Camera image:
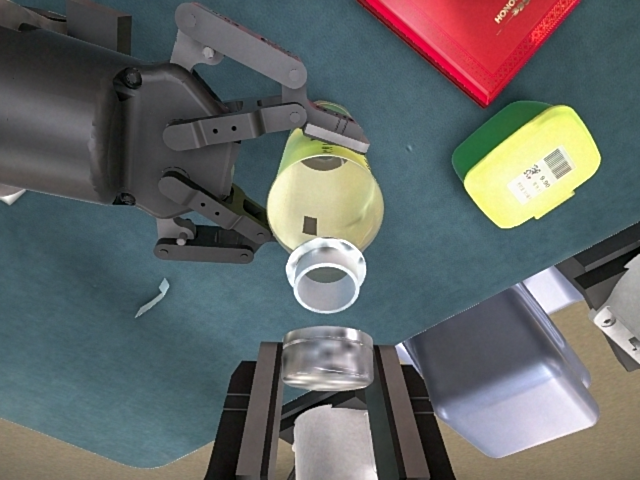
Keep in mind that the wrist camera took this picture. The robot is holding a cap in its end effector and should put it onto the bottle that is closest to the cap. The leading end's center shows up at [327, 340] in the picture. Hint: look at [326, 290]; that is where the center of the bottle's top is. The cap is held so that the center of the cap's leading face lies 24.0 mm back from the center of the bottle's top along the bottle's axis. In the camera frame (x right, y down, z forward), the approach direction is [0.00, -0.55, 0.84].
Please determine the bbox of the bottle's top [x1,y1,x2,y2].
[293, 263, 359, 313]
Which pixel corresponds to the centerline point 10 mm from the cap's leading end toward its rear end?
[327, 374]
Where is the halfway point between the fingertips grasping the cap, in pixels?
[326, 379]
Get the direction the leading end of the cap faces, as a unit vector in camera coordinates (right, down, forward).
[0.02, -0.83, 0.56]
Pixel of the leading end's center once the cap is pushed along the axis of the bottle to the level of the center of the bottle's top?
[325, 289]
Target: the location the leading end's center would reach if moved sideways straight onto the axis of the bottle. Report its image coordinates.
[328, 341]
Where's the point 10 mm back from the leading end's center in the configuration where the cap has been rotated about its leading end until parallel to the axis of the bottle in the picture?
[328, 368]
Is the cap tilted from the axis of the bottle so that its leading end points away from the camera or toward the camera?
toward
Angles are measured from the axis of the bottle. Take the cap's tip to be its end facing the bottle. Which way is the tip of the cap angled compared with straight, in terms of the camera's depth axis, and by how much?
Toward the camera, 23°
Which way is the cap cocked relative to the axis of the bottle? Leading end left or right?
right
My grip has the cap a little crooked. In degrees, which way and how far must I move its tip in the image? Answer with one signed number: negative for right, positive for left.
2°
